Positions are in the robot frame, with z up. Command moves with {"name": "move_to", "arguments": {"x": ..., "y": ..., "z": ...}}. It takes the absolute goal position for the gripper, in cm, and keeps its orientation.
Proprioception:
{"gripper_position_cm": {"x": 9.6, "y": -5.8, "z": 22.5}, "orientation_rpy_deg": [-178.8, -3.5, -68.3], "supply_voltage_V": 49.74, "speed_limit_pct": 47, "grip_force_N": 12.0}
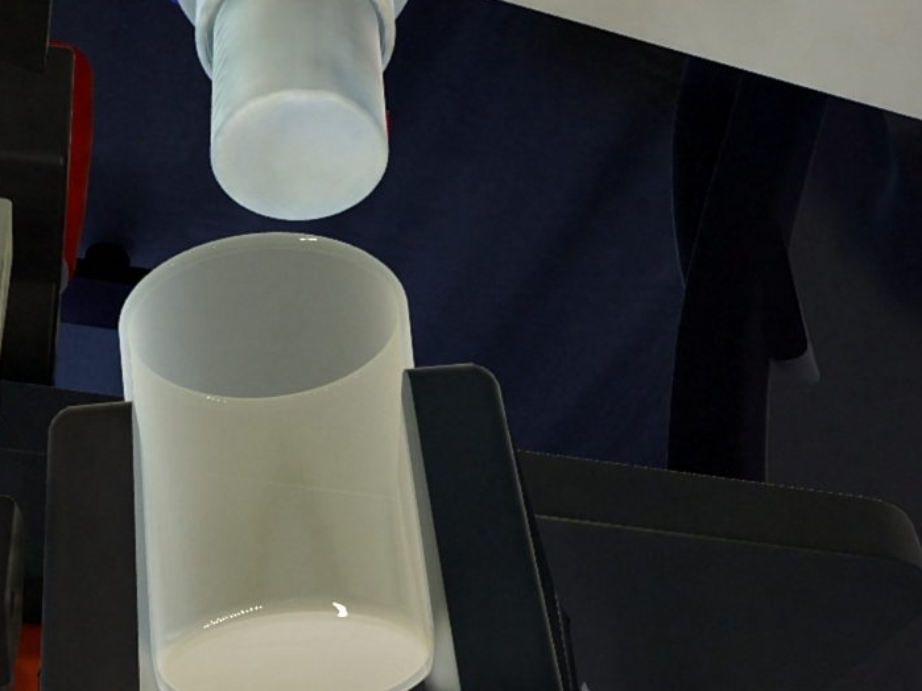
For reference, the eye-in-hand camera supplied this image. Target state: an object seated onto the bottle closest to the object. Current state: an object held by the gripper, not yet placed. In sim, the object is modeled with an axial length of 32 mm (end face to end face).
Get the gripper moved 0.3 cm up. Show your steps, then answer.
Now at {"x": 9.6, "y": -5.8, "z": 22.5}
Move by {"x": 0.0, "y": 0.0, "z": 0.3}
x: 9.6 + 0.0 = 9.6
y: -5.8 + 0.0 = -5.8
z: 22.5 + 0.3 = 22.8
=> {"name": "move_to", "arguments": {"x": 9.6, "y": -5.8, "z": 22.8}}
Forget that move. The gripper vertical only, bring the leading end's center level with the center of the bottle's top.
{"name": "move_to", "arguments": {"x": 9.6, "y": -5.8, "z": 20.2}}
